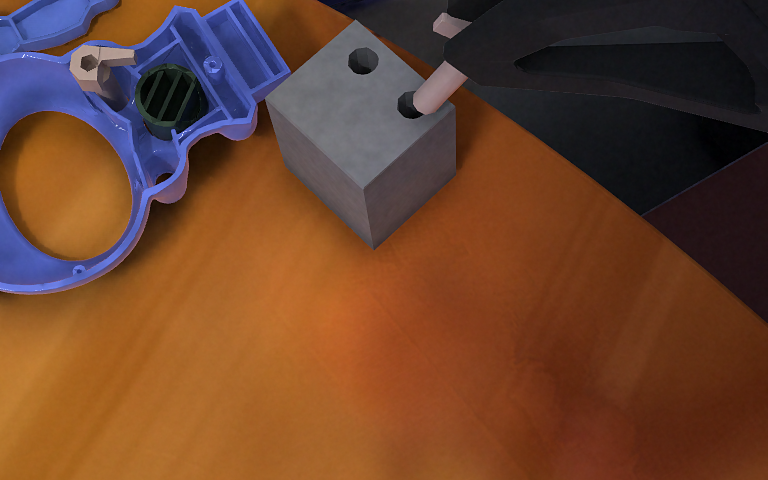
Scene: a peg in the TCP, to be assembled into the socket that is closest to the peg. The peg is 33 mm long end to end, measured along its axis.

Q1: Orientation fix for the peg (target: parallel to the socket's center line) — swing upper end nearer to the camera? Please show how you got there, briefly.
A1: Lower end at (425, 101)
10 mm back along its center line: (442, 84)
If it were straight, that would be at (424, 80)
The difference has a component of 2.7 px nearer to the camera
At about 3.89 px/mm, that's 2.7 / 3.89 = 0.7 mm
Its upper end leans asin(0.7 / 10) = 4° that way, so its lower end points further from the camera
Answer: no
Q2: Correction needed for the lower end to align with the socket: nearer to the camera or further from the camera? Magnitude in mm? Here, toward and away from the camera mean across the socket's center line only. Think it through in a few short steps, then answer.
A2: Lower end at (425, 101), socket at (412, 104)
Gap along the axis ≈ 3.1 mm
Pushed straight in, it lands at (425, 108)
Its miss has a component of 4.5 px nearer to the camera
Scale that way ≈ 3.76 px/mm
Offset = 4.5 / 3.76 = 1.2 mm
Answer: 1.2 mm further
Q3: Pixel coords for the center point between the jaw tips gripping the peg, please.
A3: (461, 42)
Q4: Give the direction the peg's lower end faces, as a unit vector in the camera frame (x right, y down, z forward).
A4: [-0.35, 0.30, 0.89]
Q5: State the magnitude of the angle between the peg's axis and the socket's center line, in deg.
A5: 24
